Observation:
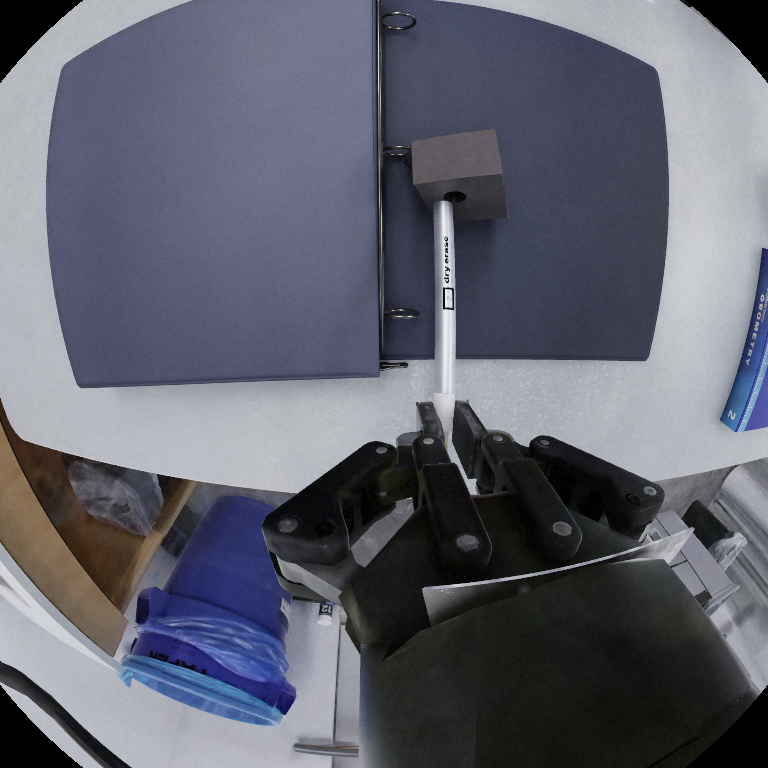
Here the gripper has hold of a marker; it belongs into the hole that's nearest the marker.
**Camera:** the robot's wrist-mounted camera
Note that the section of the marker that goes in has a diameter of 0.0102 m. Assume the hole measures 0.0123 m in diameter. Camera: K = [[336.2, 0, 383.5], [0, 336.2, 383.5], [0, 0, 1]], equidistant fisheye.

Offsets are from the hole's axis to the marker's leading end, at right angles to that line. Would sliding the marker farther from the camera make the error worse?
Yes
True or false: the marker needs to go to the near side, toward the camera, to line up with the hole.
True
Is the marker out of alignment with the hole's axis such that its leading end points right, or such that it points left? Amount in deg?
1 degree right
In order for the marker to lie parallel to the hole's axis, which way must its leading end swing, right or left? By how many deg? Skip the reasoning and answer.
1 degree left
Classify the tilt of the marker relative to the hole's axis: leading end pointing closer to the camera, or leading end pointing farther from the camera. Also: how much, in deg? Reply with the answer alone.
1 degree closer
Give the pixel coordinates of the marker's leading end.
(442, 203)
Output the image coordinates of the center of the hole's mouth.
(454, 197)
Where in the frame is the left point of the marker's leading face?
(433, 204)
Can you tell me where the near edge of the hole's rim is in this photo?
(454, 191)
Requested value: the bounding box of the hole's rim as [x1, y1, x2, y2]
[442, 191, 466, 202]
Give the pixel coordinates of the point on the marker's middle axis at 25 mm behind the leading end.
(444, 246)
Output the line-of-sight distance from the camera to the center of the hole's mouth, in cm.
18.3 cm
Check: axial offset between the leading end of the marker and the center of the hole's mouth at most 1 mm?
Yes
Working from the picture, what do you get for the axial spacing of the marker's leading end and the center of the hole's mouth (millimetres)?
0.8
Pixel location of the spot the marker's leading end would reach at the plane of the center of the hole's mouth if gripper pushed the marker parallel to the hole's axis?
(442, 202)
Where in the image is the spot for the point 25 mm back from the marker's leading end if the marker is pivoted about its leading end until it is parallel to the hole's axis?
(445, 245)
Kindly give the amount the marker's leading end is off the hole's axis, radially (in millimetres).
8.7
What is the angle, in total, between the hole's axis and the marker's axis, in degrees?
2
